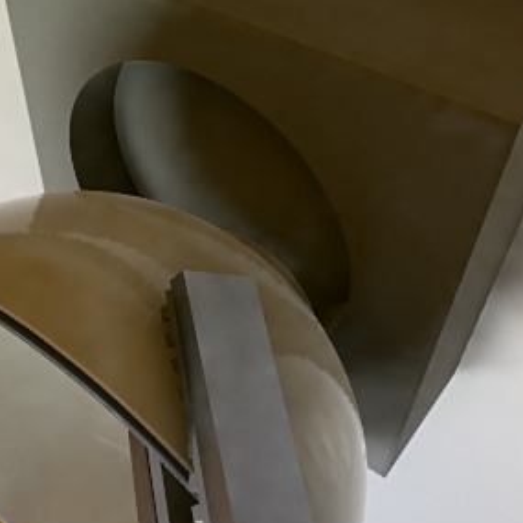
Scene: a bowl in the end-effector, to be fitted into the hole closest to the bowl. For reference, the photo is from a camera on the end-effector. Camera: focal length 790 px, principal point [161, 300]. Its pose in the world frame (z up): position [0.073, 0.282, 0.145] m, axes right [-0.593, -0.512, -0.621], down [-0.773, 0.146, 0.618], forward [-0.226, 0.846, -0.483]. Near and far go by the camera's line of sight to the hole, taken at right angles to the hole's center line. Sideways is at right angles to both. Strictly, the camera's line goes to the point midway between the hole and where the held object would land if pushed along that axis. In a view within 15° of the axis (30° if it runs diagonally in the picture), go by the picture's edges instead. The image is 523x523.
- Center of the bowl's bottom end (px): [241, 296]
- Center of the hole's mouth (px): [196, 220]
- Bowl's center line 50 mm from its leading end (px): [102, 448]
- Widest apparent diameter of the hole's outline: 349 px
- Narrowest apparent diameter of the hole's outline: 203 px
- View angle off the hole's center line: 55°
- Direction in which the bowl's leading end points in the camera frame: [0.62, -0.62, 0.49]
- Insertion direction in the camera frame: [0.62, -0.62, 0.48]
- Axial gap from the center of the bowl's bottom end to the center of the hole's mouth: 2.6 mm
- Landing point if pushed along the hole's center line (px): [248, 289]
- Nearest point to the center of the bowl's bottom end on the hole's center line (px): [190, 227]

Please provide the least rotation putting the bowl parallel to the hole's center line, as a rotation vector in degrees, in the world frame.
[0, 0, 0]

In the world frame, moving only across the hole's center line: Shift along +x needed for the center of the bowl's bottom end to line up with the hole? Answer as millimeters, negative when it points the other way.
+20.5

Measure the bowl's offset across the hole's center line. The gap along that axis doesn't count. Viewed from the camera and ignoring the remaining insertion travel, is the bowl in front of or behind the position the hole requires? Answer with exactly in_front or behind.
behind

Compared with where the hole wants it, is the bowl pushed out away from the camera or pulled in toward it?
Pushed out

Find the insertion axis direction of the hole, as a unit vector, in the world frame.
[0.00, 0.00, -1.00]

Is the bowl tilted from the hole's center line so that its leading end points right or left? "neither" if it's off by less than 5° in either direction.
neither

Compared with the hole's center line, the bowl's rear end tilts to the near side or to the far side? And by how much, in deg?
0°

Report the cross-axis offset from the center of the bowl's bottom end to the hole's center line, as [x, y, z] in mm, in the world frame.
[20.5, 0.1, 0.0]
